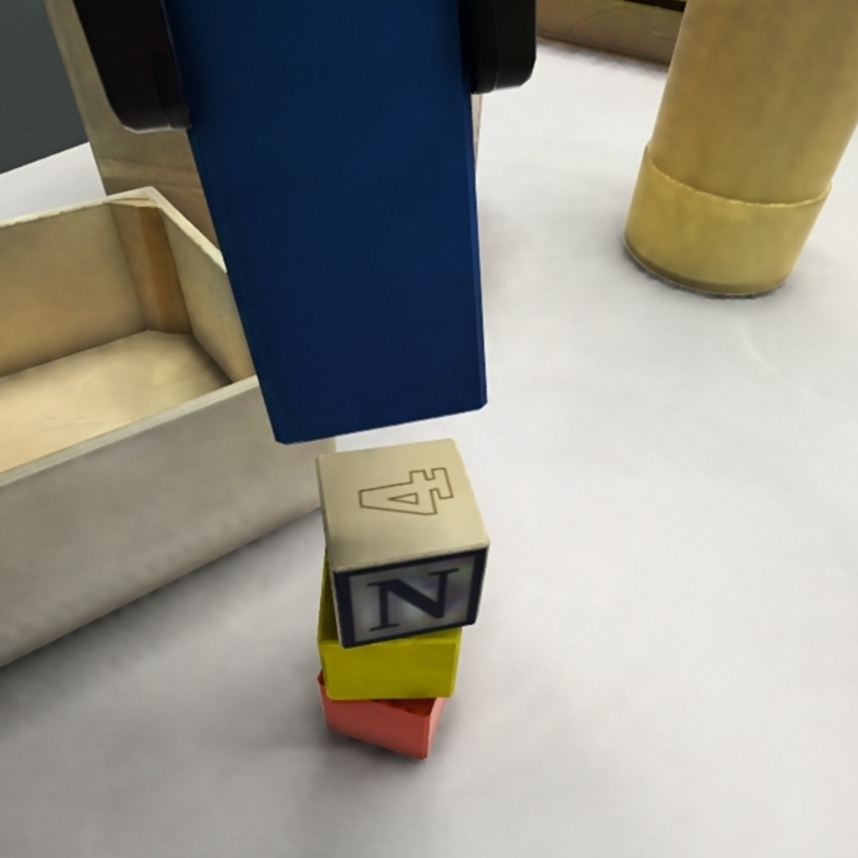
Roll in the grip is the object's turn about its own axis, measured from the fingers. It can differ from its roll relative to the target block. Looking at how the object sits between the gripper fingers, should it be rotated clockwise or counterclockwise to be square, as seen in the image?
Counterclockwise
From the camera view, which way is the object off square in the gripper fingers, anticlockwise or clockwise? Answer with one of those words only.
clockwise
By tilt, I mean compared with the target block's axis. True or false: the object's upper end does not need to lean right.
false
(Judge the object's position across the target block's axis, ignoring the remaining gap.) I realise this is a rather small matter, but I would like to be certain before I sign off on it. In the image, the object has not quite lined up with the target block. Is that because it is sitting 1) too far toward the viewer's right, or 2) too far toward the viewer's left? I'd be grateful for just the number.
2
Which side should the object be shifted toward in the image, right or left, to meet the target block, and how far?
Right, 3.9 mm
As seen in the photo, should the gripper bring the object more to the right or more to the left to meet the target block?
It should bring it more to the right.
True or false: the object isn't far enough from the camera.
True
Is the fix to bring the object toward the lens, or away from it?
Away from the lens, 4.8 mm.
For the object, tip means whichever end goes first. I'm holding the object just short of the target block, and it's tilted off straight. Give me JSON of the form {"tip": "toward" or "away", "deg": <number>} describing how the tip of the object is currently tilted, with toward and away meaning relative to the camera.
{"tip": "toward", "deg": 10}
